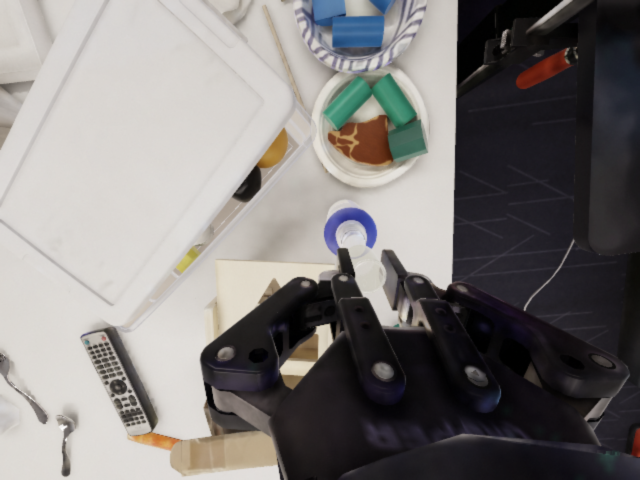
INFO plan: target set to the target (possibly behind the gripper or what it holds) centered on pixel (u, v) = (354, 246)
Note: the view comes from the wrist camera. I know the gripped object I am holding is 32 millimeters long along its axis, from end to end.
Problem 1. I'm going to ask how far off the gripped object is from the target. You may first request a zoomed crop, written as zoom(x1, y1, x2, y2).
zoom(330, 210, 430, 310)
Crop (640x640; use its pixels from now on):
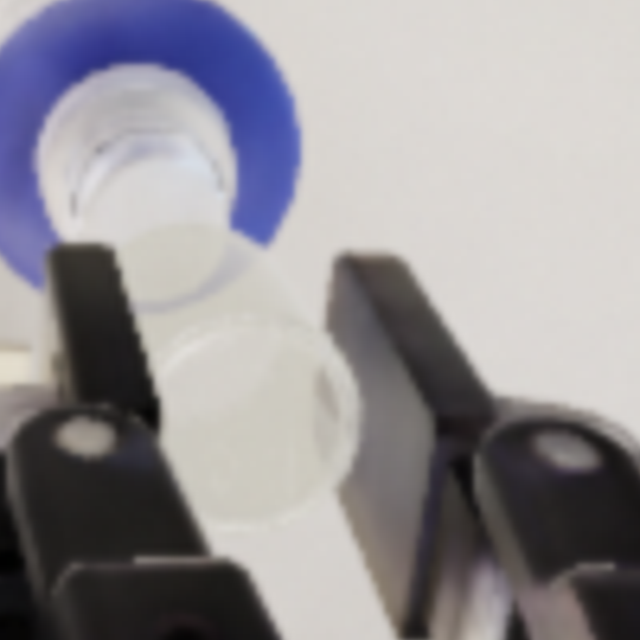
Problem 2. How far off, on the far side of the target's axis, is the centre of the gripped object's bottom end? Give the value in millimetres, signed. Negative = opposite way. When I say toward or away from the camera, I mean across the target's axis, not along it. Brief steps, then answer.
Leading end at [187, 325], target at [155, 231]
Gap along the axis ≈ 12.5 mm
Pushed straight on, it lands at [176, 294]
Its miss has a component of 67.0 px further from the camera
Scale that way ≈ 8.11 px/mm
Offset = 67.0 / 8.11 = 8.3 mm
Answer: 8.3
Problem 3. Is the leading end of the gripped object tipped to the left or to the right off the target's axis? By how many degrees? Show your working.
Leading end at [187, 325]
30 mm back along its center line: [239, 420]
If it were straight, that would be at [218, 417]
The difference has a component of 18.9 px to the right
At about 10.64 px/mm, that's 18.9 / 10.64 = 1.8 mm
Its tail end leans asin(1.8 / 30) = 3° that way, so its leading end points to the left
Answer: Left, 3°
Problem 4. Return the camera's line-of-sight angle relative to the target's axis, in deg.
14°
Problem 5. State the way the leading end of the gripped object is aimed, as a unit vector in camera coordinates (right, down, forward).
[-0.02, -0.22, 0.97]
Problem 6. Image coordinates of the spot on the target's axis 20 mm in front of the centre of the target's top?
[170, 275]
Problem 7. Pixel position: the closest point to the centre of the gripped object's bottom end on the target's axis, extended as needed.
[164, 257]
